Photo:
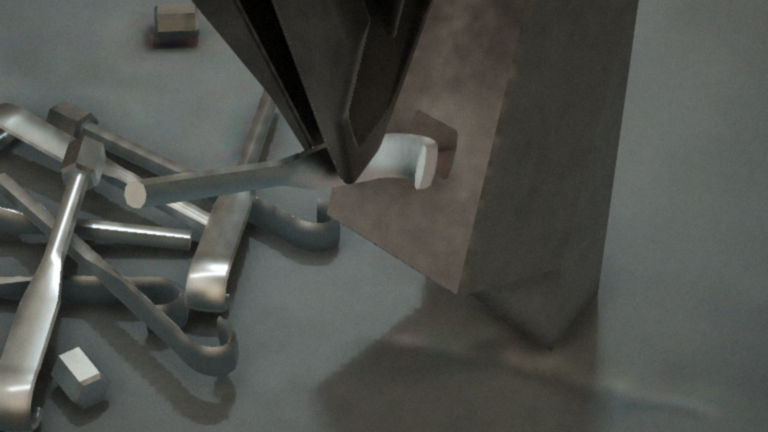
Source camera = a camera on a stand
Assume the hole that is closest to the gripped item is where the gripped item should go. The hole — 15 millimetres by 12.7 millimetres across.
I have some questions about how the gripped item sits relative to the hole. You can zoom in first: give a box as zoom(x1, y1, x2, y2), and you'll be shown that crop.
zoom(280, 10, 540, 270)
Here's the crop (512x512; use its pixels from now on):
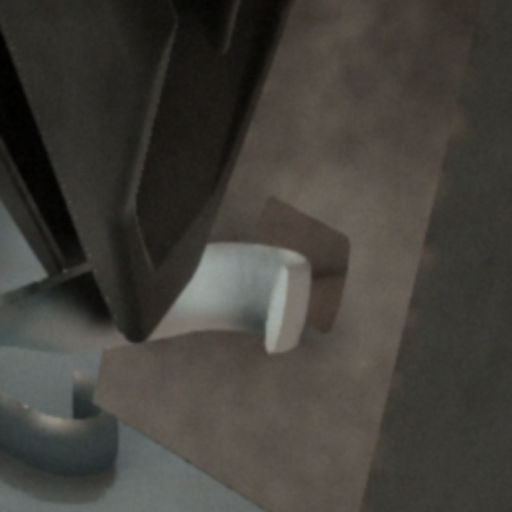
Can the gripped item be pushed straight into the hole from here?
Not yet. Swing the gripped item's rear end 14° away from the camera, pivoting on its leading end. Twist it 8° clockwise, as seen from its rear end. Shift the gripped item 3 mm up in the image and 2 mm toward the camera. Then slide it straight in.
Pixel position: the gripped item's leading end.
[284, 292]
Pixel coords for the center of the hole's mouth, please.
[298, 264]
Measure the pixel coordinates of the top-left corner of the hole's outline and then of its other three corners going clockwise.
[264, 191], [354, 240], [332, 339], [243, 288]
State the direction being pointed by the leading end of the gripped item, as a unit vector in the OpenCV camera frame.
[0.53, -0.11, 0.84]
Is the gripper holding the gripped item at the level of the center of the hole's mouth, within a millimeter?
Yes
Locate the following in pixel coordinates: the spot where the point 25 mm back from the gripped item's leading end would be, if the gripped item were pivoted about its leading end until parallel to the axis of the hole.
[134, 324]
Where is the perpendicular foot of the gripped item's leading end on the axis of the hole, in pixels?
[294, 265]
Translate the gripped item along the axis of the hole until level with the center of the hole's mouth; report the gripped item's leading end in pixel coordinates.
[288, 292]
